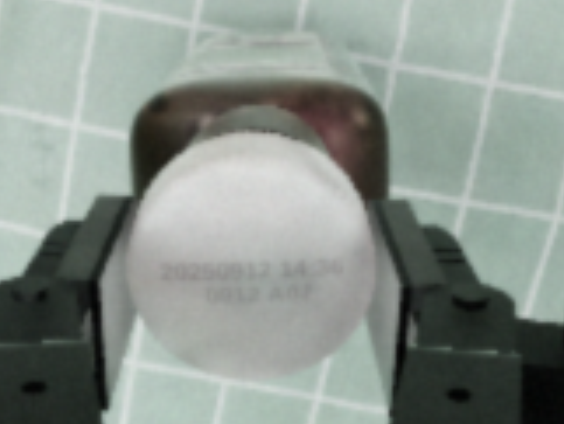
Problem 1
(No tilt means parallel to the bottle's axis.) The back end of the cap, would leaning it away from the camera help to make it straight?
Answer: No
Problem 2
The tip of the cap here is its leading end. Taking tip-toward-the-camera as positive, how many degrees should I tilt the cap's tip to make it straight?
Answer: -4 degrees
